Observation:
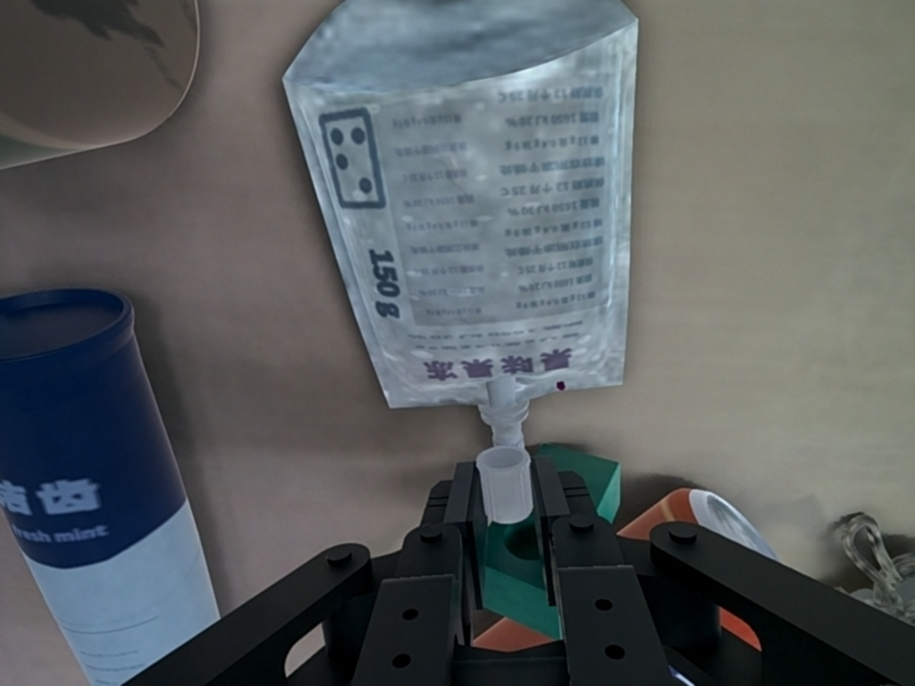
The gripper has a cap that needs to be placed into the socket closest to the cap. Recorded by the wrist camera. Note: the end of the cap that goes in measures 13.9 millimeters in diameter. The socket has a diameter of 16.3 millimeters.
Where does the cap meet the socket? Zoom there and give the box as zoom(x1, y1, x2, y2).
zoom(450, 460, 610, 620)
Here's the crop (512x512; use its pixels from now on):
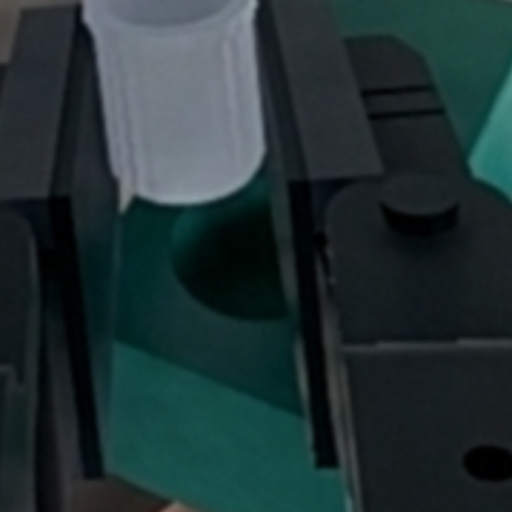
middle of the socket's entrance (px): [258, 246]
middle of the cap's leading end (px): [187, 165]
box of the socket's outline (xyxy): [169, 177, 348, 321]
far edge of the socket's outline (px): [248, 177]
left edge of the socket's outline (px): [168, 253]
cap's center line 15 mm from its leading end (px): [170, 14]
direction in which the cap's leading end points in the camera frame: [0.12, 0.96, 0.25]
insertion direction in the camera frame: [0.14, 0.87, 0.47]
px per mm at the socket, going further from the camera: 8.8
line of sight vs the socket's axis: 41°
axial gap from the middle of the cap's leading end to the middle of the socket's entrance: 11.0 mm
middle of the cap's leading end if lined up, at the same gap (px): [248, 159]
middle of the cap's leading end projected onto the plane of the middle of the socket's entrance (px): [198, 251]

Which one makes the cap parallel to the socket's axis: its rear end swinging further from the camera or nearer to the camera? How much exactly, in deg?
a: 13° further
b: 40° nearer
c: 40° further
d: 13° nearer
d

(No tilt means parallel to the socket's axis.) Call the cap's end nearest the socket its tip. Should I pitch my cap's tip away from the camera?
Yes.
